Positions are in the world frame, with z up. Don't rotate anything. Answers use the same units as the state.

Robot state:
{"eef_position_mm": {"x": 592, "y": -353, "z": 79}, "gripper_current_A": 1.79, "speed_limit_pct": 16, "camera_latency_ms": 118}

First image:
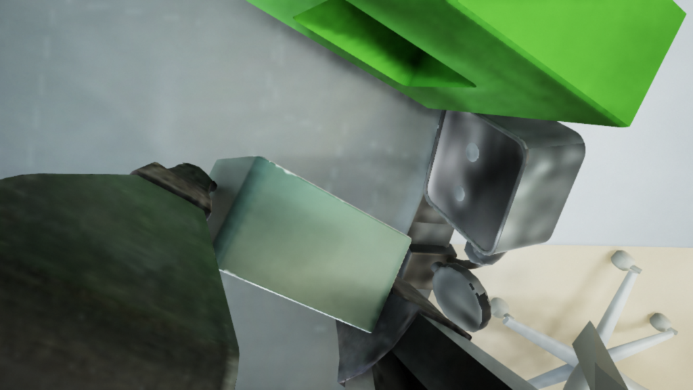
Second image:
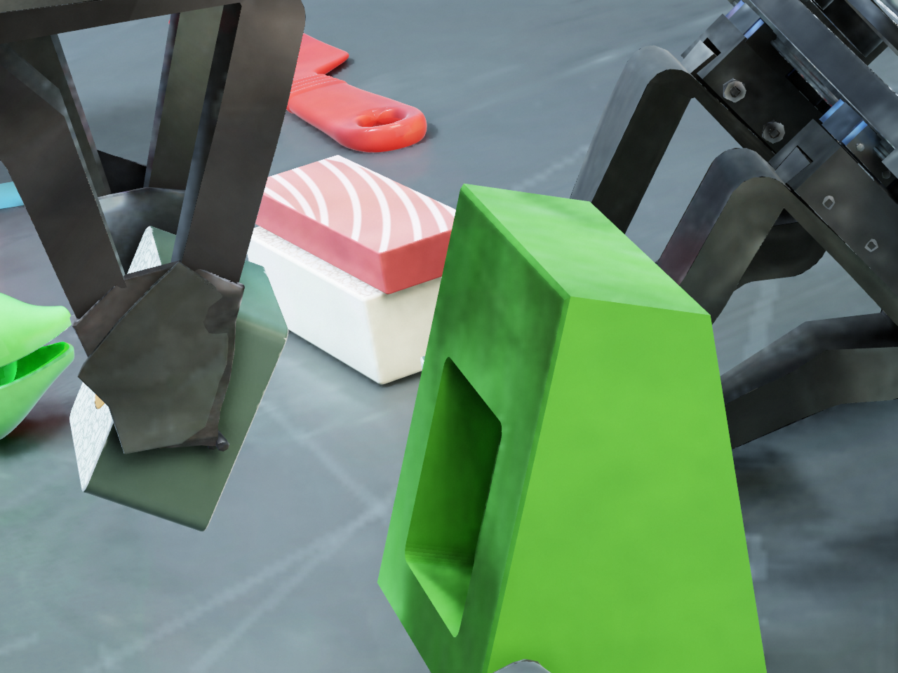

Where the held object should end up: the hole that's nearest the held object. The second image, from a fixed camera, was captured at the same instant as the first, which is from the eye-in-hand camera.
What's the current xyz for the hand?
{"x": 592, "y": -353, "z": 79}
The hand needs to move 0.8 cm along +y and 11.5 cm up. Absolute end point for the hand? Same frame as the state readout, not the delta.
{"x": 592, "y": -345, "z": 194}
